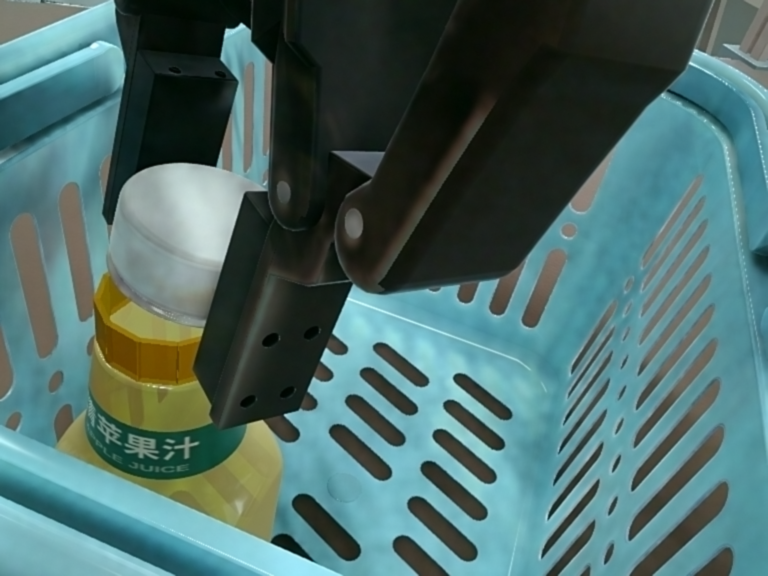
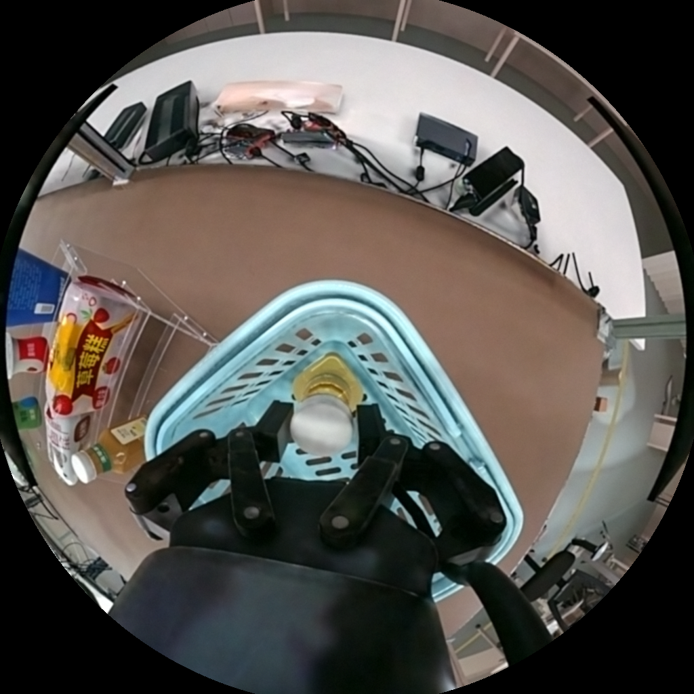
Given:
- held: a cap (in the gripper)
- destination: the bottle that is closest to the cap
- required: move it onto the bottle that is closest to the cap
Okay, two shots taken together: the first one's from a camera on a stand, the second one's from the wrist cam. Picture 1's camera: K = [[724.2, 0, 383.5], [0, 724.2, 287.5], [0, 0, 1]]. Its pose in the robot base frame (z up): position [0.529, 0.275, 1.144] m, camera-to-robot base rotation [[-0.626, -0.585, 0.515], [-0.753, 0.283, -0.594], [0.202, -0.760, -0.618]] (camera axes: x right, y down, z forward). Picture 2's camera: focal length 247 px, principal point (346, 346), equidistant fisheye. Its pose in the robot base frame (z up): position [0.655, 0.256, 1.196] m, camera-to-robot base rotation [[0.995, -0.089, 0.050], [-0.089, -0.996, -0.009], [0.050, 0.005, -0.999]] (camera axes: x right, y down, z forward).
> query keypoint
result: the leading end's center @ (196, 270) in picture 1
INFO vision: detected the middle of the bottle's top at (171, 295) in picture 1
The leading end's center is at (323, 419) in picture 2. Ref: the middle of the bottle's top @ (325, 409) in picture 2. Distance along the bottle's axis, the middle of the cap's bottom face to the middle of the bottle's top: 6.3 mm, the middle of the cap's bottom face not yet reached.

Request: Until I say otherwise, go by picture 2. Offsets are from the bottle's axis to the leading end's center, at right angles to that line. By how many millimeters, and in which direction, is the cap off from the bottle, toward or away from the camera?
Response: 5.6 mm away from the camera
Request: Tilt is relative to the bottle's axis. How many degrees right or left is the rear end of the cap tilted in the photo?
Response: 1.7° left.
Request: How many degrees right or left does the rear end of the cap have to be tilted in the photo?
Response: 1.7° right.
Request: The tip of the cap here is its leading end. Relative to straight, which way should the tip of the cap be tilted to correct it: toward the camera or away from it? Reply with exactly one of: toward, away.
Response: away
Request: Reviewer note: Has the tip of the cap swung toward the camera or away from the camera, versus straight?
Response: The tip has swung 9.4° toward the camera.
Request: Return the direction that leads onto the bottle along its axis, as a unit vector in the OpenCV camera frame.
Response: [-0.05, 0.00, 1.00]
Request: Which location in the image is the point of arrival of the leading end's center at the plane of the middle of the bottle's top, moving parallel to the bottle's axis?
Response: (324, 417)
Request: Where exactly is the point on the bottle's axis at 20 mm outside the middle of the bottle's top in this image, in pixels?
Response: (324, 417)
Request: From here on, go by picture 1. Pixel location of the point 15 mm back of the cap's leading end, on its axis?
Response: (211, 217)
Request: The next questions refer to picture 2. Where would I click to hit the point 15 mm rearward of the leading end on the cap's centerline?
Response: (321, 430)
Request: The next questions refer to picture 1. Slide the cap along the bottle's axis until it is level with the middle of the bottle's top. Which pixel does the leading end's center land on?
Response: (195, 291)
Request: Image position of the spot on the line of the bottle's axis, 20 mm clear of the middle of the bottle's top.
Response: (173, 224)
